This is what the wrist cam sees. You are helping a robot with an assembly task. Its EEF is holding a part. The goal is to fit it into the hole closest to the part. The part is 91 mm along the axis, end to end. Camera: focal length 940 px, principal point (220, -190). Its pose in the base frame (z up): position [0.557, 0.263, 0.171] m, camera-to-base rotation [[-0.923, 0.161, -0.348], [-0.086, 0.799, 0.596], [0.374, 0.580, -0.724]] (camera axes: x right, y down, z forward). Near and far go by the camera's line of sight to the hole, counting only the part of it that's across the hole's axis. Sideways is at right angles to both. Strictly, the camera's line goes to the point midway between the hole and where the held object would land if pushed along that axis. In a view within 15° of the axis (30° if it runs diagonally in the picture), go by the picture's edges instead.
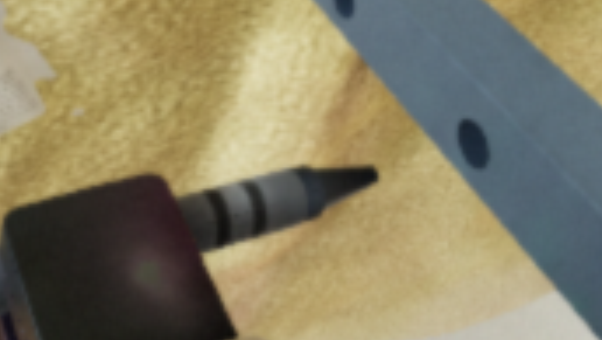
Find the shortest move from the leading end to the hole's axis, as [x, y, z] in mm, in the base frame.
[0.0, 0.0, -0.1]

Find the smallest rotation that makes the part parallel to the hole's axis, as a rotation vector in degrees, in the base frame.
[0, 3, 7]

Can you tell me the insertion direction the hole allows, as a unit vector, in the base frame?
[-1.00, 0.08, 0.00]

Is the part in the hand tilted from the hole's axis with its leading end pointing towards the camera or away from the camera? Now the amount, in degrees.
Away, 8.0°

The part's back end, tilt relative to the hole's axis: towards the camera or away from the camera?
Towards

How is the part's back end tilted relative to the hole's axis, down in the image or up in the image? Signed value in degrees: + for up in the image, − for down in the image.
0.4

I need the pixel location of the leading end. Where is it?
(375, 173)

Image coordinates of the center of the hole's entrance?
(472, 144)

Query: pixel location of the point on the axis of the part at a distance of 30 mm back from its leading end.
(198, 223)

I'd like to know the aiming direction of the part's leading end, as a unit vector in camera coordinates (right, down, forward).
[0.86, -0.03, 0.50]

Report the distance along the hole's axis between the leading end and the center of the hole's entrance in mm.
18.1 mm

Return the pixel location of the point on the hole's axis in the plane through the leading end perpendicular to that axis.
(374, 172)

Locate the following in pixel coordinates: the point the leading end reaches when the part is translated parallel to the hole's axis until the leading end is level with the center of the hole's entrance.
(473, 144)

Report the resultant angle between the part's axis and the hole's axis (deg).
8.0°
